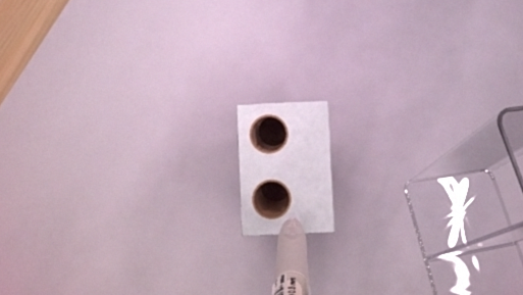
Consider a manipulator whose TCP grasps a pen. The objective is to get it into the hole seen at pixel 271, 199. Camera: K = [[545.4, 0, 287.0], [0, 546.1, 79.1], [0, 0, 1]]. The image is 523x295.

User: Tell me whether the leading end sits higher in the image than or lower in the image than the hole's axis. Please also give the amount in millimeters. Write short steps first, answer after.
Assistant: Leading end at (292, 216), hole at (271, 199)
Gap along the axis ≈ 6.8 mm
Pushed straight in, it lands at (292, 213)
Its miss has a component of 14.4 px down in the image
Scale that way ≈ 2.54 px/mm
Offset = 14.4 / 2.54 = 5.7 mm
Final answer: Lower, 5.7 mm
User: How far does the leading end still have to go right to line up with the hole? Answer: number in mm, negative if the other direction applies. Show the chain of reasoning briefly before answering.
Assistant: Leading end at (292, 216), hole at (271, 199)
Gap along the axis ≈ 6.8 mm
Pushed straight in, it lands at (292, 213)
Its miss has a component of 21.0 px right
Scale that way ≈ 2.51 px/mm
Offset = 21.0 / 2.51 = 8.4 mm
Final answer: -8.4
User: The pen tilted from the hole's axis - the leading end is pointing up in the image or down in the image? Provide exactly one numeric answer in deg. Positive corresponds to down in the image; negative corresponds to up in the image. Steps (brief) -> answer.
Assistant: Leading end at (292, 216)
50 mm back along its center line: (291, 278)
If it were straight, that would be at (290, 248)
The difference has a component of 30.0 px down in the image
At about 3.46 px/mm, that's 30.0 / 3.46 = 8.7 mm
Its rear end leans asin(8.7 / 50) = 10° that way, so its leading end points up in the image
Final answer: -10
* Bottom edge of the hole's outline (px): (271, 217)
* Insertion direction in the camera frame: [0.02, 0.06, 1.00]
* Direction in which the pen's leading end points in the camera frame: [0.01, -0.11, 0.99]
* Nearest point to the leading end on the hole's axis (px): (270, 201)
